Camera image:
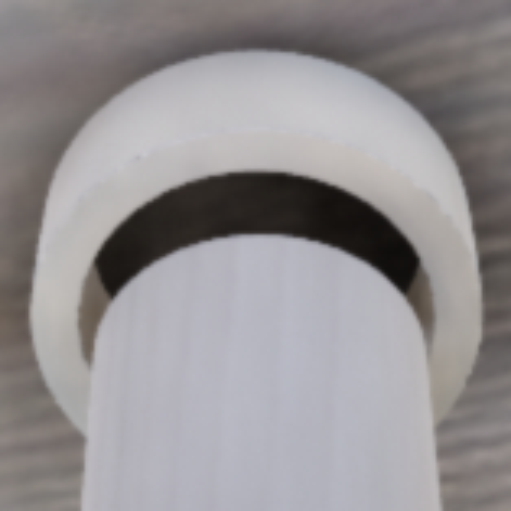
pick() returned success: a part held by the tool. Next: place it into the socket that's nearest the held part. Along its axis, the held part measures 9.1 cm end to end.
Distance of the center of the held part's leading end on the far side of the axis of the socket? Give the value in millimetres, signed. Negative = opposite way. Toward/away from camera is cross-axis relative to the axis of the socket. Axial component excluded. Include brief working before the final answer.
Leading end at (259, 361), socket at (256, 323)
Gap along the axis ≈ 2.9 mm
Pushed straight in, it lands at (259, 342)
Its miss has a component of 19.5 px to the far side
Scale that way ≈ 8.95 px/mm
Offset = 19.5 / 8.95 = 2.2 mm
=> 2.2
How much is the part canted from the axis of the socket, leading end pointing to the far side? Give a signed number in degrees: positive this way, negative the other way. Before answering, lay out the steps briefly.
Leading end at (259, 361)
10 mm back along its center line: (260, 441)
If it were straight, that would be at (259, 430)
The difference has a component of 11.8 px to the far side
At about 9.23 px/mm, that's 11.8 / 9.23 = 1.3 mm
Its rear end leans asin(1.3 / 10) = 7° that way, so its leading end points to the near side
=> -7
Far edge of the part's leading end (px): (259, 479)
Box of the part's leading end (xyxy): [94, 234, 424, 478]
